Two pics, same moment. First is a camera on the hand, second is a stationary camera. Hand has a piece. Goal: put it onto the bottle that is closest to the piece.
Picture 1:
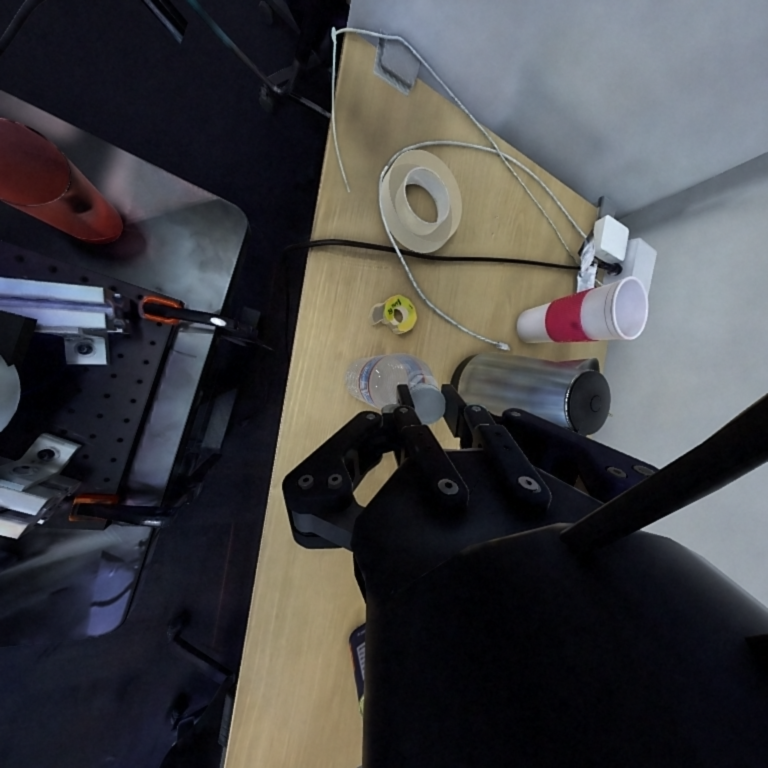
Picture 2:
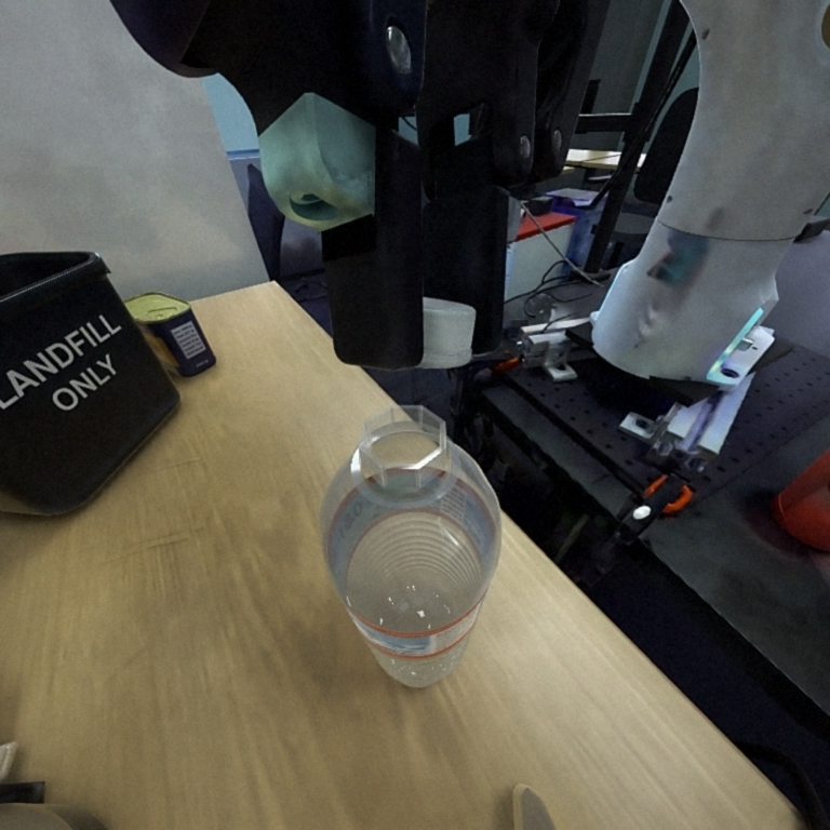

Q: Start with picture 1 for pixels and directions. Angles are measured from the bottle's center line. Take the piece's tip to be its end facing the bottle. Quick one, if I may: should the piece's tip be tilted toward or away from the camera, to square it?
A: Toward

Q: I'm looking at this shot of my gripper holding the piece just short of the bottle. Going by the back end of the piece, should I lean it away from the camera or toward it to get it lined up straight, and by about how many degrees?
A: Away from the camera, 17°

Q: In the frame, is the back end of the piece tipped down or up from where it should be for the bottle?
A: down

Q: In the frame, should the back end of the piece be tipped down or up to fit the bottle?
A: up

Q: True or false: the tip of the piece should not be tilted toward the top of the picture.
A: True

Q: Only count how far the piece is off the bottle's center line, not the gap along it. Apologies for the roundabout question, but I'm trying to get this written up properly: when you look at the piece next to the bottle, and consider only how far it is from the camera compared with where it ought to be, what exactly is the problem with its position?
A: It's too close to the camera

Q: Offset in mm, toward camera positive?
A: 10.1 mm

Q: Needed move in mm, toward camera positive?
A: -10.1 mm

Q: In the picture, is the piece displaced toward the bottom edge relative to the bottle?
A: Yes

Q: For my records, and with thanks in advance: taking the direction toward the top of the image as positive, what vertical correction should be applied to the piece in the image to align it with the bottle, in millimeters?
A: +10.2 mm
